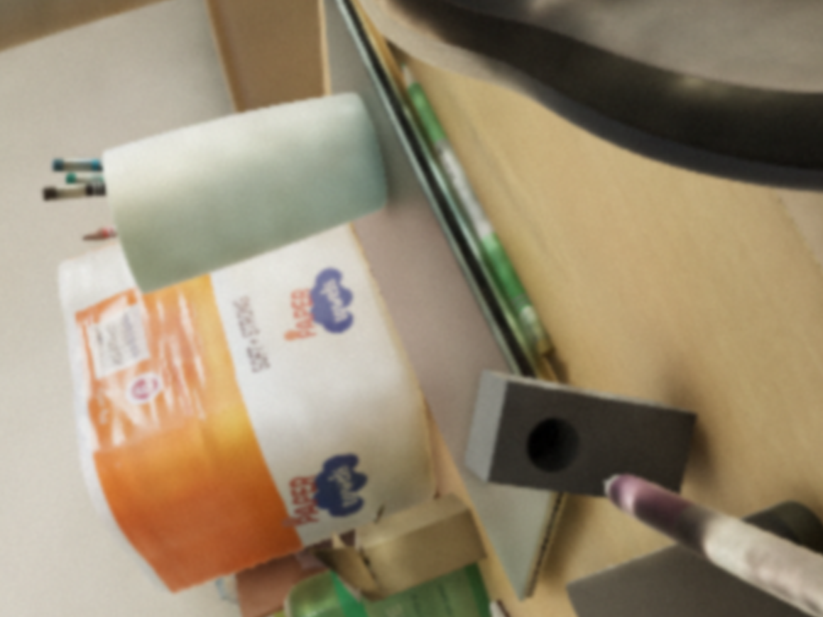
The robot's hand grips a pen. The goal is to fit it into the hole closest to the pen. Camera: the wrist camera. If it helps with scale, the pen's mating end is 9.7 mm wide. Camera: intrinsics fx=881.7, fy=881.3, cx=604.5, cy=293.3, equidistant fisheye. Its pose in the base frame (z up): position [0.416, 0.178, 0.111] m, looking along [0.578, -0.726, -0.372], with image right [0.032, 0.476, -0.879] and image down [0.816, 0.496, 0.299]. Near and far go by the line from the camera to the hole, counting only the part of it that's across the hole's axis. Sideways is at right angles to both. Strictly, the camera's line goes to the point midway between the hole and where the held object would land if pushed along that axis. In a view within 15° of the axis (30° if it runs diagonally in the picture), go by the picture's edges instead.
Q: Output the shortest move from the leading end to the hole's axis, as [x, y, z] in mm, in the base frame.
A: [-7.7, -4.2, 5.4]

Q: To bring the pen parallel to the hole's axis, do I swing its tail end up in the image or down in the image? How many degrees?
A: Down, 1 deg

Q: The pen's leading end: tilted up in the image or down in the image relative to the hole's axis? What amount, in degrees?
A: Down, 1 deg

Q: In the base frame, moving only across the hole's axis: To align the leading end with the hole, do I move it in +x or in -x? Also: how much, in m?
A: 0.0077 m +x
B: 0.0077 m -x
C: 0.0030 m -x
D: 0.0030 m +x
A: B

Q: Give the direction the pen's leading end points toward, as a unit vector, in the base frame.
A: [0.49, -0.87, 0.03]

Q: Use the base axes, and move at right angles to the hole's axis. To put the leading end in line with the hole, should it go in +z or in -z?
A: +z

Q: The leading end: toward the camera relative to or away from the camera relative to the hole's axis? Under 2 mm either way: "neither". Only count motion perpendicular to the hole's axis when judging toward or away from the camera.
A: Away

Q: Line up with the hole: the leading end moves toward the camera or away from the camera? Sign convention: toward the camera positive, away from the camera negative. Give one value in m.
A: 0.0102

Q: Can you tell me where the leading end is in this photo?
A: (605, 481)

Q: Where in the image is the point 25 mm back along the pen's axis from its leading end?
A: (649, 504)

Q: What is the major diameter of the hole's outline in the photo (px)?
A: 56 px

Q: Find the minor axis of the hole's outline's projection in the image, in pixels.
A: 51 px

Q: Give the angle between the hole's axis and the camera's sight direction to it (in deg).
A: 24 deg

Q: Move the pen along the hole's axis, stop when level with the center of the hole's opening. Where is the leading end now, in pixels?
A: (579, 466)
